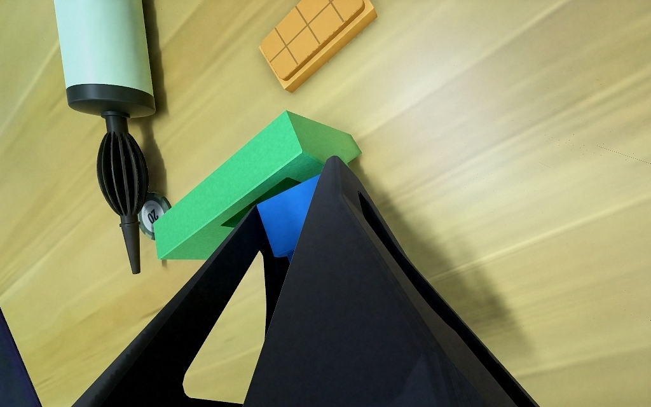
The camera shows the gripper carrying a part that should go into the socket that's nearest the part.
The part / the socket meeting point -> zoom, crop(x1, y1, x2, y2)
crop(150, 0, 450, 300)
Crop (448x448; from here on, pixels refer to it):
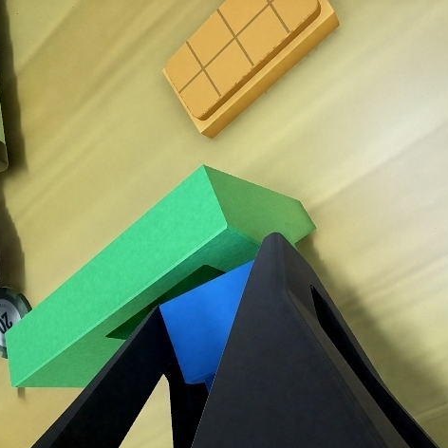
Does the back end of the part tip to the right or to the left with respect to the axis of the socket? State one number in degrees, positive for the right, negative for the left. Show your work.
Leading end at (229, 284)
10 mm back along its center line: (243, 321)
If it were straight, that would be at (242, 319)
The difference has a component of 1.0 px to the right
At about 4.26 px/mm, that's 1.0 / 4.26 = 0.2 mm
Its back end leans asin(0.2 / 10) = 1° that way, so its leading end points to the left
So: +1
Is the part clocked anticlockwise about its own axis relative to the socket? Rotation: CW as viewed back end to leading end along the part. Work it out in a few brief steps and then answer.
Across its leading end, its midline runs from (172, 311) to (287, 255)
Matched to the socket, that would run from (181, 312) to (282, 251)
So it's rolled about 15° clockwise
So: no
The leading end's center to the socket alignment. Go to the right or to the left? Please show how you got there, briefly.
Leading end at (229, 284), socket at (179, 309)
Gap along the axis ≈ 4.0 mm
Pushed straight in, it lands at (223, 270)
Its miss has a component of 54.9 px to the right
Scale that way ≈ 3.92 px/mm
Offset = 54.9 / 3.92 = 14.0 mm
So: left
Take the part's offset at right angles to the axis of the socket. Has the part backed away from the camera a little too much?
No
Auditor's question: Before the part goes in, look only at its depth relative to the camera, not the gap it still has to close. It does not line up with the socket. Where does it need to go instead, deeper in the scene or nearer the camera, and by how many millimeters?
Deeper in the scene, 12.3 mm
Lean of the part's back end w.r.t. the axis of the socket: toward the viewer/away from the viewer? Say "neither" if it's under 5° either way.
away
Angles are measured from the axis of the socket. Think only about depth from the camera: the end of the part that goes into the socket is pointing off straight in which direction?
Toward the camera
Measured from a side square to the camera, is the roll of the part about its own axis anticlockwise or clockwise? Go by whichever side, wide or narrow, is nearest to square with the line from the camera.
anticlockwise
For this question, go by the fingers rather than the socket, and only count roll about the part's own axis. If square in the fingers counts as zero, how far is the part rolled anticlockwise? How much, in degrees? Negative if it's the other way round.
-15
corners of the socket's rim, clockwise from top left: (104, 337), (204, 263), (251, 282), (159, 344)
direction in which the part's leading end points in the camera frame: [-0.37, -0.89, 0.26]
